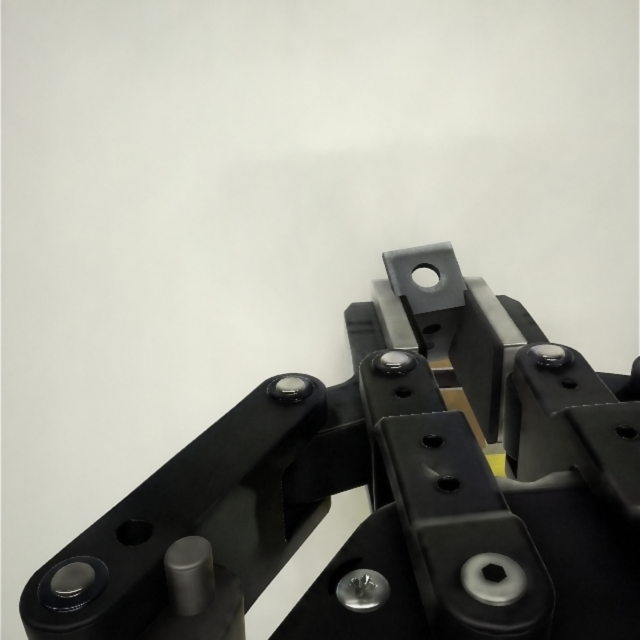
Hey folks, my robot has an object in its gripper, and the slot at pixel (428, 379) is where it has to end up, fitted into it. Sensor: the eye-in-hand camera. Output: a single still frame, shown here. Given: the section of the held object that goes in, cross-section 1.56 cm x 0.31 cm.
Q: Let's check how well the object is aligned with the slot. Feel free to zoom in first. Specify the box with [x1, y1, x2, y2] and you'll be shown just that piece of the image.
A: [300, 270, 480, 450]
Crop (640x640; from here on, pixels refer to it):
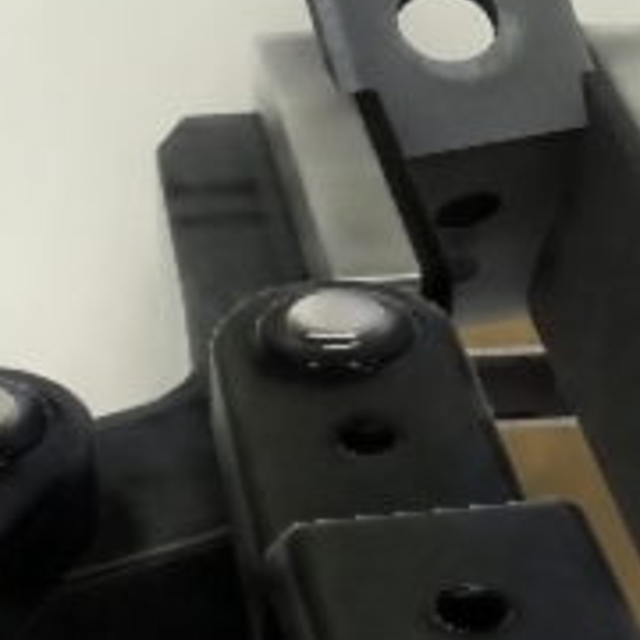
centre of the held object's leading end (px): x=425, y=315
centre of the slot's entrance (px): x=458, y=389
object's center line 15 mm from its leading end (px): x=455, y=212
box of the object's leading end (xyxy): [309, 275, 540, 355]
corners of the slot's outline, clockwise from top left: x=342, y=362, x=566, y=352, x=574, y=417, x=348, y=427
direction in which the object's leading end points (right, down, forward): [-0.01, 0.48, 0.88]
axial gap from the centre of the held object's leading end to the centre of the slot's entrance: 30 mm
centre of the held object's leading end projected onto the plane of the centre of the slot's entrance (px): x=388, y=442
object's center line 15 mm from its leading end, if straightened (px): x=448, y=235
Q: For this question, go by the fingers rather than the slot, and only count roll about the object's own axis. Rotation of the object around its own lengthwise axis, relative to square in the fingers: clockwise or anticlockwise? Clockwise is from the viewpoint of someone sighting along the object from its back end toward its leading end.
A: anticlockwise
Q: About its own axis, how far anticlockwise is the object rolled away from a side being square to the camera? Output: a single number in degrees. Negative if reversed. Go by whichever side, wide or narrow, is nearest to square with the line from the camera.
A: +30
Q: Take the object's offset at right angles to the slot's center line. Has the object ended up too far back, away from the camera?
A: No
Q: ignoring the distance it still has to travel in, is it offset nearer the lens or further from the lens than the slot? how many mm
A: nearer the lens, 6 mm
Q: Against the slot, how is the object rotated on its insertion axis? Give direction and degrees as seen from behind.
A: Anticlockwise 9°
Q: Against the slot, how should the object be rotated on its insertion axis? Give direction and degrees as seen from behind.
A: Clockwise 9°
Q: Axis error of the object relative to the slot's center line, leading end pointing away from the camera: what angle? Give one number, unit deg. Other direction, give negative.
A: -6
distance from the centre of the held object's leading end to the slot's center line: 7 mm
